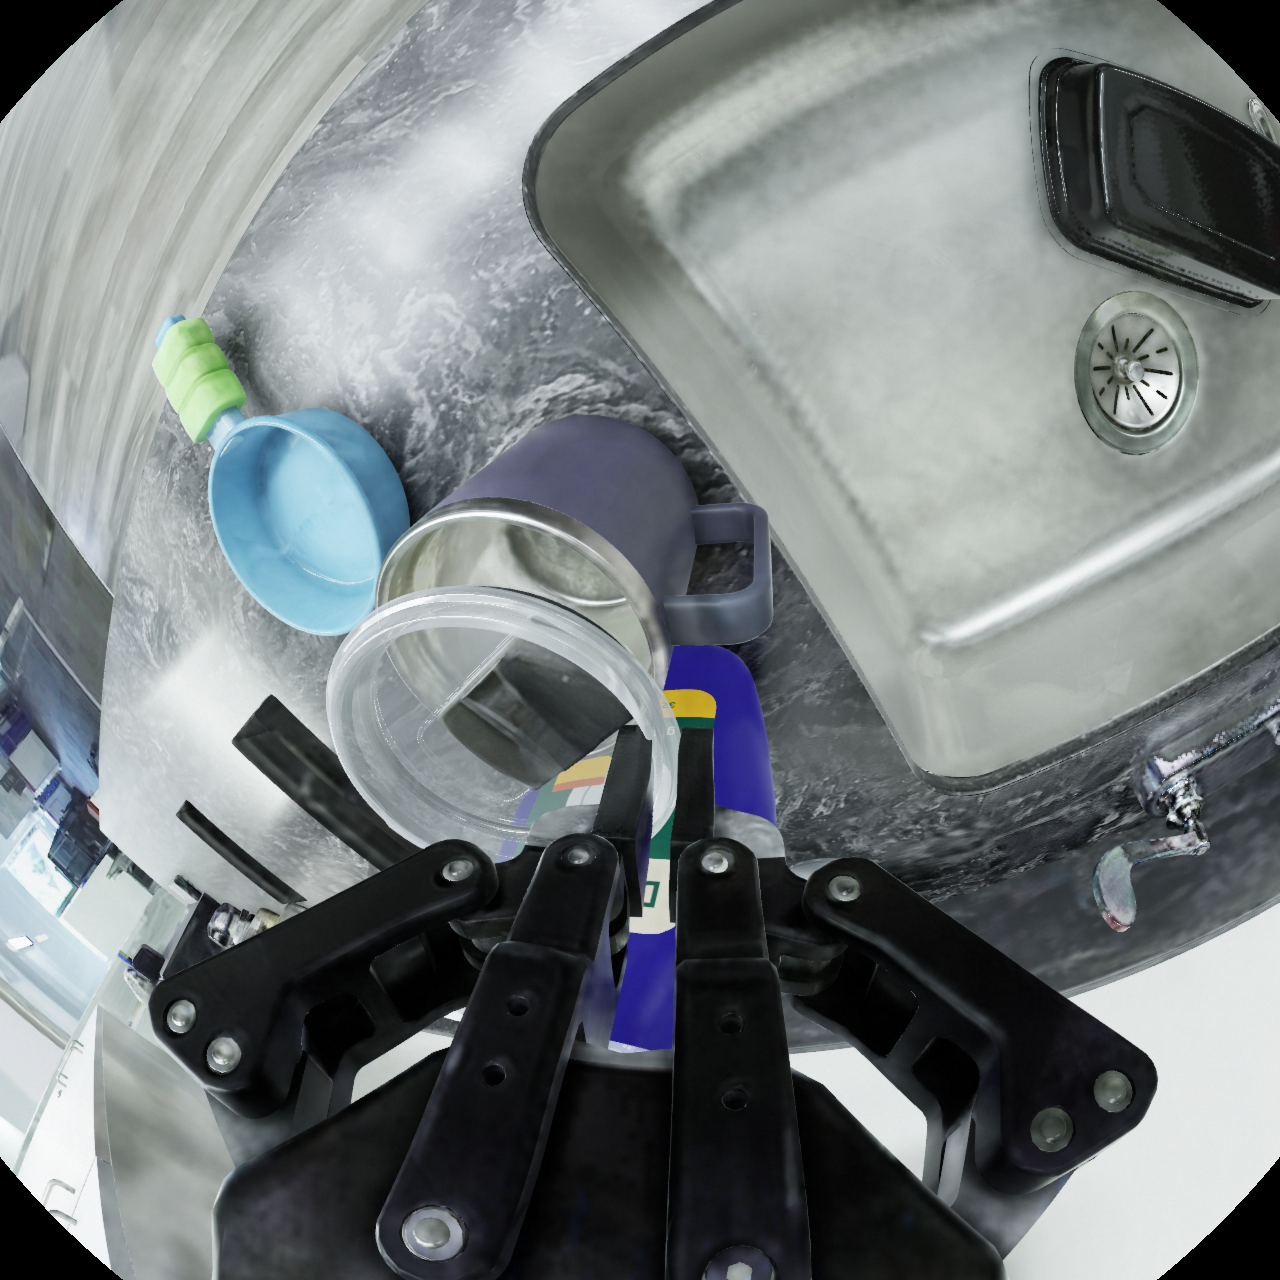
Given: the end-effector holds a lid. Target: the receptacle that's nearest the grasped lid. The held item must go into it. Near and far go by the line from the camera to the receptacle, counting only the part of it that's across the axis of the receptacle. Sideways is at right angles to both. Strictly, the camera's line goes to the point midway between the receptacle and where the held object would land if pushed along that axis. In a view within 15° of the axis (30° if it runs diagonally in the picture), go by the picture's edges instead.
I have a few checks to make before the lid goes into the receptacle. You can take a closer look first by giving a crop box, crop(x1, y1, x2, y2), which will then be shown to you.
crop(240, 240, 850, 850)
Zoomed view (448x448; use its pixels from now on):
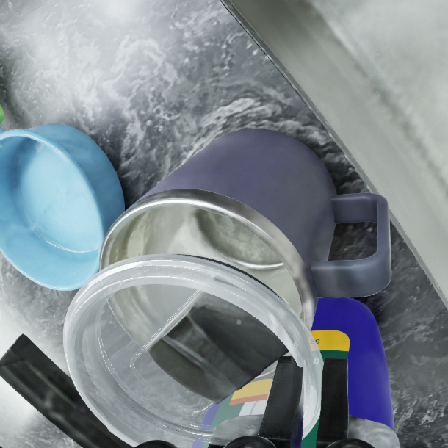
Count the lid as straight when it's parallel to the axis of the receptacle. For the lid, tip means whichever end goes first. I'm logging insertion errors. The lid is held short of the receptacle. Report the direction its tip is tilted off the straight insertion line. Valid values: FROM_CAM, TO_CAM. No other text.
FROM_CAM
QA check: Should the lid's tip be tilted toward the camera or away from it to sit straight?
The tip should be tilted 9° toward the camera.
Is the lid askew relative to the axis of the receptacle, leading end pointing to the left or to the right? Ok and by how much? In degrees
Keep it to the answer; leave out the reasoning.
3° left
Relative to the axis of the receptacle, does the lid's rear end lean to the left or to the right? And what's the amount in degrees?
3° right
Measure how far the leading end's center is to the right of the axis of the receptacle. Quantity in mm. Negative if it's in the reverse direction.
9
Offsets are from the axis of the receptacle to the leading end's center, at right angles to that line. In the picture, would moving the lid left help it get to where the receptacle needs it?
Yes
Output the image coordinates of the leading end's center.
(197, 354)
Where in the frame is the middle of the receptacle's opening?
(196, 305)
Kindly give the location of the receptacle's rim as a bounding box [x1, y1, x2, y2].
[104, 207, 301, 379]
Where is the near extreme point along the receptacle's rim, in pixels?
(240, 224)
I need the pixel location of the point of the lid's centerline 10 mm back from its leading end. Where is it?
(189, 373)
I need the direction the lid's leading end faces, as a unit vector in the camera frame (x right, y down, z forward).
[0.07, -0.51, 0.86]
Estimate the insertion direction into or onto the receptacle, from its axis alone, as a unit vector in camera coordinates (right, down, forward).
[0.19, -0.58, 0.79]
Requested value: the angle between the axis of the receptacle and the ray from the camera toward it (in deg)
45
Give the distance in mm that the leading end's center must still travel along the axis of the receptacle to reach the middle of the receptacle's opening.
22 mm
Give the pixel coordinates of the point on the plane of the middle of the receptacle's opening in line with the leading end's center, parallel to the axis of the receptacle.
(218, 314)
